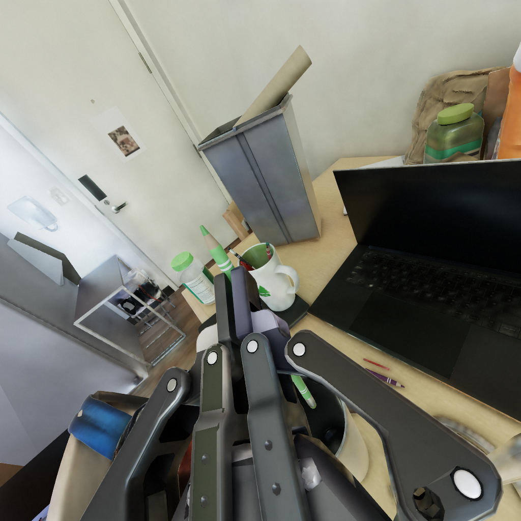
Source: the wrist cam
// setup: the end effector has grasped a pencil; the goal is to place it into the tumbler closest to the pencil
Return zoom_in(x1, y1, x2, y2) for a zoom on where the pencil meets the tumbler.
zoom_in(250, 330, 440, 520)
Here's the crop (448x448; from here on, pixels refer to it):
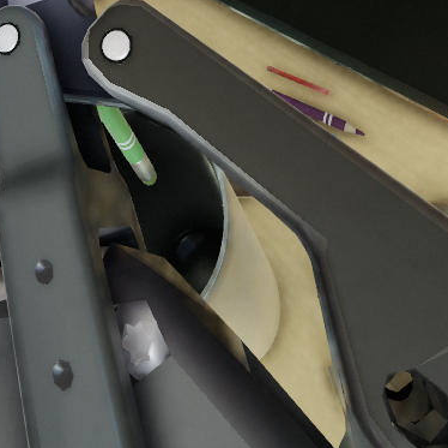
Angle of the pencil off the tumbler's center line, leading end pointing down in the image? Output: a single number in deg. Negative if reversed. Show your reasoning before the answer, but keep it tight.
Leading end at (149, 177)
30 mm back along its center line: (125, 138)
If it were straight, that would be at (126, 150)
The difference has a component of 12.0 px up in the image
At about 3.18 px/mm, that's 12.0 / 3.18 = 3.8 mm
Its back end leans asin(3.8 / 30) = 7° that way, so its leading end points down in the image
Answer: 7
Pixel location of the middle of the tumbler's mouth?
(121, 197)
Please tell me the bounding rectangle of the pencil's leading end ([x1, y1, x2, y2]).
[141, 168, 157, 186]
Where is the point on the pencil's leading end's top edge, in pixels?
(148, 168)
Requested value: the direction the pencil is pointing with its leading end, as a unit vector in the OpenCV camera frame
[0.40, 0.77, 0.50]
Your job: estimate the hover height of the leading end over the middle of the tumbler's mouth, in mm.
6.3 mm
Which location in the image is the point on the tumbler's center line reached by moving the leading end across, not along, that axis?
(116, 192)
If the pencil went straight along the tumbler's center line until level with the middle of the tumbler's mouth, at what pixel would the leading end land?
(153, 182)
